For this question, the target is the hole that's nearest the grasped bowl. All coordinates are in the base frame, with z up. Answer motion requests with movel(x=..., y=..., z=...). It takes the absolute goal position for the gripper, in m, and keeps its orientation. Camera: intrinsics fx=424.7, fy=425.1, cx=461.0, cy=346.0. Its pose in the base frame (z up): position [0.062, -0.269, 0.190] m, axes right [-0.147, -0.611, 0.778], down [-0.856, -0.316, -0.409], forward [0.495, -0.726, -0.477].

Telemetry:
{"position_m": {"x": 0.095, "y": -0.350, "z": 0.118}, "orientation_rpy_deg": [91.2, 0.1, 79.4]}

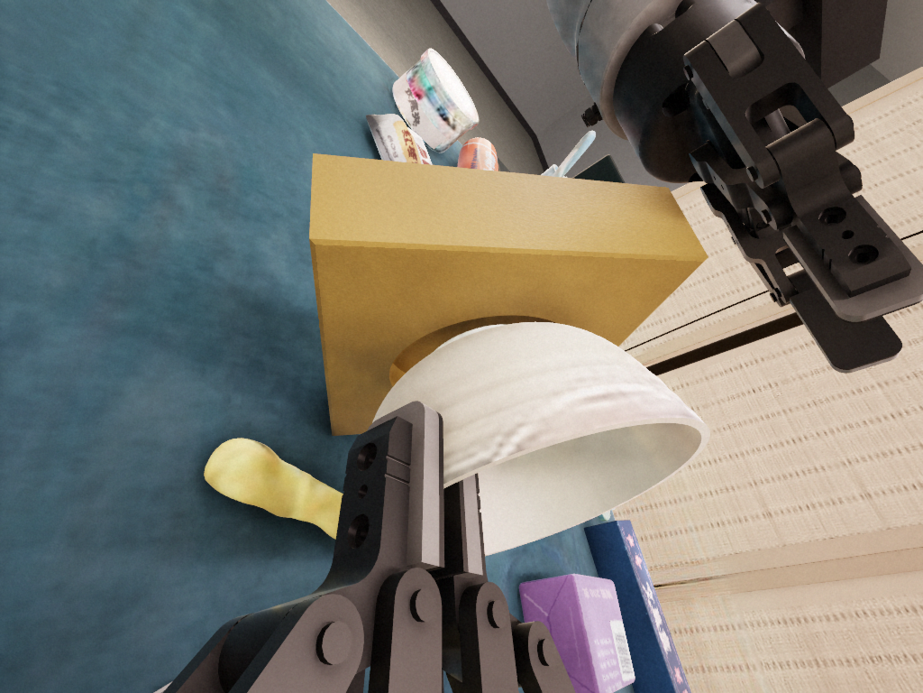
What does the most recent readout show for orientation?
[91.2, 0.1, 79.4]

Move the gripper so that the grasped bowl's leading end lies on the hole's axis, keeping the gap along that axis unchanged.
movel(x=0.095, y=-0.366, z=0.110)

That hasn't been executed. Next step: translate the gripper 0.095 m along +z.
movel(x=0.095, y=-0.350, z=0.213)
